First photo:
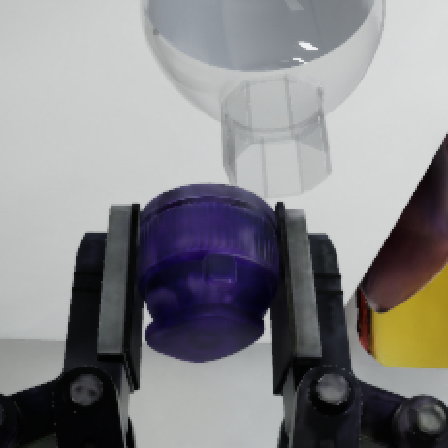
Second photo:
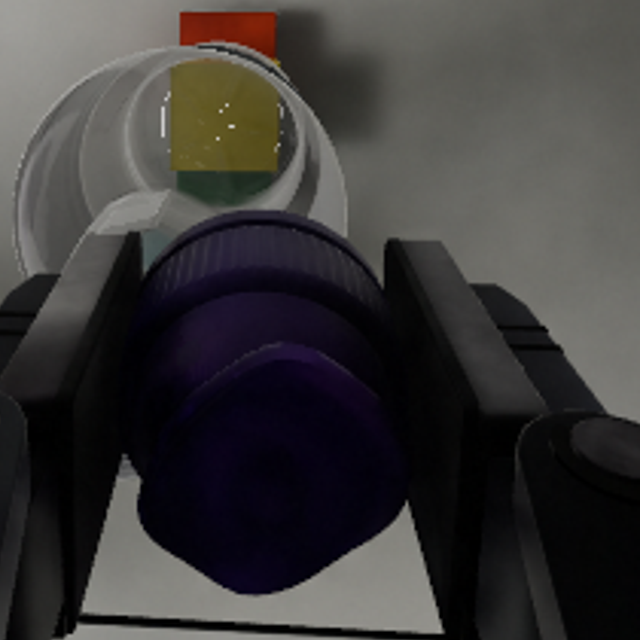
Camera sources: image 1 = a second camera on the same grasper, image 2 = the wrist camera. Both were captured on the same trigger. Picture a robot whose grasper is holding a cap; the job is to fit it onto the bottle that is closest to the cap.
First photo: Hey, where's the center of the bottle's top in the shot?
[278, 169]
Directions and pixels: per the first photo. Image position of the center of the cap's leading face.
[207, 226]
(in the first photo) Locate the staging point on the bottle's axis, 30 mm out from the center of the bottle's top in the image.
[287, 286]
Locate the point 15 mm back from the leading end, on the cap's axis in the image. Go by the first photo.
[207, 284]
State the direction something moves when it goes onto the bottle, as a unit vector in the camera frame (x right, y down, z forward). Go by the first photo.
[0.01, -0.90, 0.44]
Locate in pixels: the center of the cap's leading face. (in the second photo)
[260, 332]
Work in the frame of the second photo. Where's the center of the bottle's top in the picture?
[141, 309]
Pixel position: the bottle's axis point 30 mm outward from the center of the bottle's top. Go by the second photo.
[98, 410]
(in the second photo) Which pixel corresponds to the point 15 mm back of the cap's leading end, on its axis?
[262, 401]
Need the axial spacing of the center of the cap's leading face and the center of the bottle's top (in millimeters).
14
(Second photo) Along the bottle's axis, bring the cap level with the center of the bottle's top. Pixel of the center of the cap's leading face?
[260, 294]
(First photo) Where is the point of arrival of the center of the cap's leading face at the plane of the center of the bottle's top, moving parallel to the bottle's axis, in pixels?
[206, 175]
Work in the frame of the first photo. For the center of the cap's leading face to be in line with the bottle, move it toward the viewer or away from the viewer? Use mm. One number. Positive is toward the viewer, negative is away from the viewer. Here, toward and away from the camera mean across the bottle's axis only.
1
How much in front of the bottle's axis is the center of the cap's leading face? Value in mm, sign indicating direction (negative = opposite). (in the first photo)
-1
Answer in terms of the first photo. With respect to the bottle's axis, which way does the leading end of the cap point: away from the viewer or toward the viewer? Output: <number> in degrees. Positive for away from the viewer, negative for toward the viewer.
6
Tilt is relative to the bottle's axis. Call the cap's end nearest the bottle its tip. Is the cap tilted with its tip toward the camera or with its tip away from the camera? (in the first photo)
It's tilted 6° with its tip away from the camera.
